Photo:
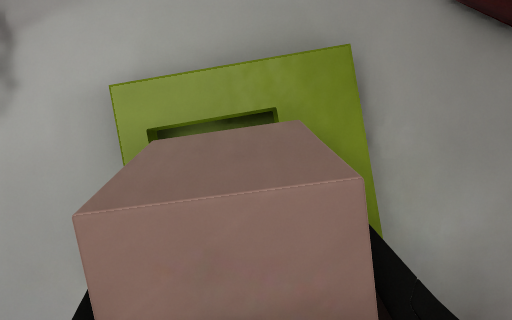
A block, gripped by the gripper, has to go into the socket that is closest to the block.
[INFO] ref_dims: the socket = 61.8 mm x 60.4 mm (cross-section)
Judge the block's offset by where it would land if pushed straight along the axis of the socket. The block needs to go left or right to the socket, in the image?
Left
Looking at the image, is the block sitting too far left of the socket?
No
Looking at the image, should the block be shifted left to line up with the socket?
Yes
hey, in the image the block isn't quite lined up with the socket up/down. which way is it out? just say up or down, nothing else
down
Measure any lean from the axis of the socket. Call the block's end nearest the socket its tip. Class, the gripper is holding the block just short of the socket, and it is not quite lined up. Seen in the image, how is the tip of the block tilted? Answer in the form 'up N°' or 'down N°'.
up 8.8°
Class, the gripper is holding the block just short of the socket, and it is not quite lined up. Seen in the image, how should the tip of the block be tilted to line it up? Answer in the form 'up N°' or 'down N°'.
down 8.8°
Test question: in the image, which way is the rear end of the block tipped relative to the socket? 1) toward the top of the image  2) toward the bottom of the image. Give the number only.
2
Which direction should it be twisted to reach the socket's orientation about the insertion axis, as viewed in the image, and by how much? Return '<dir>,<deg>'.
counterclockwise,1.8
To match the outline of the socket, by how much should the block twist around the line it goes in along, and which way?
Anticlockwise, 1.8°.
